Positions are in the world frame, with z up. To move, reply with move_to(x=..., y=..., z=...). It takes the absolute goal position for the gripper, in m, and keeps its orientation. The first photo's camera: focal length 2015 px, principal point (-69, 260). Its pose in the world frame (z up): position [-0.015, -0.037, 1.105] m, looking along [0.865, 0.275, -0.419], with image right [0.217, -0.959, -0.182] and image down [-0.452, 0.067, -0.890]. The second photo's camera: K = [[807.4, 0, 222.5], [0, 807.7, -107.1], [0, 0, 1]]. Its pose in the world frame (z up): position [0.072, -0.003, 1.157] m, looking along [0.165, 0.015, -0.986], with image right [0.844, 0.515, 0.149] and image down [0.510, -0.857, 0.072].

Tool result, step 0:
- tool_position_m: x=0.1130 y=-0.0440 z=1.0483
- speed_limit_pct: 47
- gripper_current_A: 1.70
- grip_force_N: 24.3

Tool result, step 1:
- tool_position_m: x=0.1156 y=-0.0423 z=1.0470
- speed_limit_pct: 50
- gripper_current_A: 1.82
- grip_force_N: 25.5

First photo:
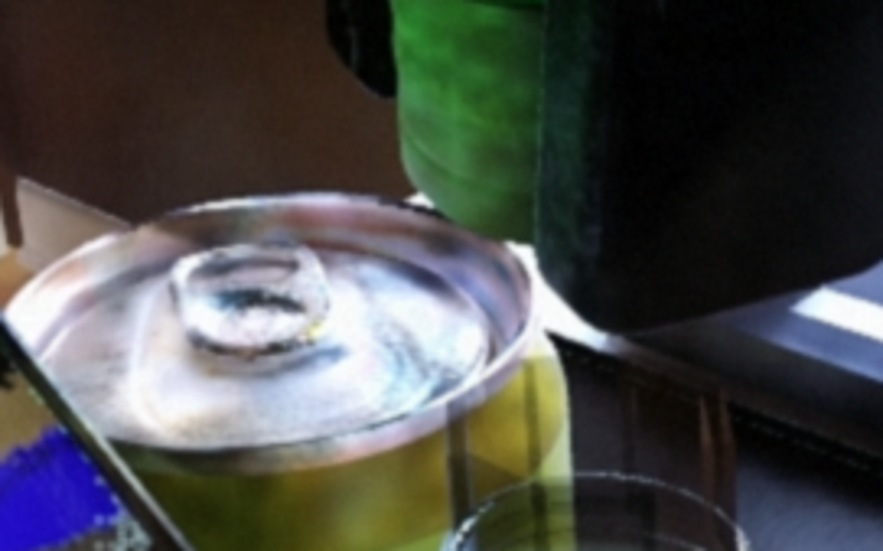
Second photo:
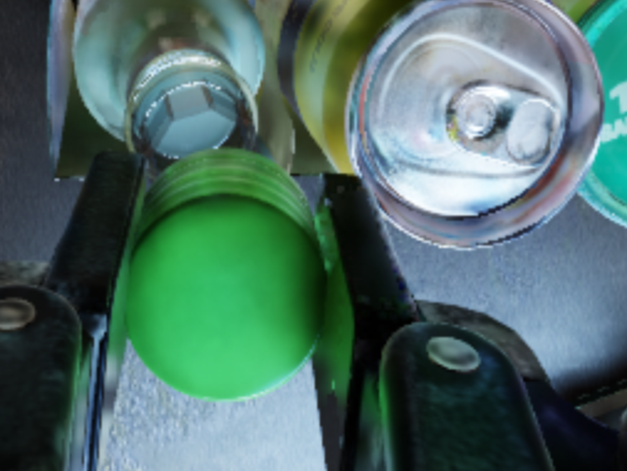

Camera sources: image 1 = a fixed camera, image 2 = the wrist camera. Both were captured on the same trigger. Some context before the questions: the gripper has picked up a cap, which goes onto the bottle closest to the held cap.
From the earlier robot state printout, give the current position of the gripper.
x=0.1156 y=-0.0423 z=1.0470
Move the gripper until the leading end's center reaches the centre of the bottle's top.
move_to(x=0.1142, y=-0.0405, z=1.0261)
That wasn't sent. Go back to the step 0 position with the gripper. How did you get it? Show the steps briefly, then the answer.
Now at x=0.1156 y=-0.0423 z=1.0470
Move by x=-0.0026 y=-0.0017 z=0.0013
x: 0.1156 - 0.0026 = 0.1130
y: -0.0423 - 0.0017 = -0.0440
z: 1.0470 + 0.0013 = 1.0483
Final answer: move_to(x=0.1130, y=-0.0440, z=1.0483)
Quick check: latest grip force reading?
25.5 N
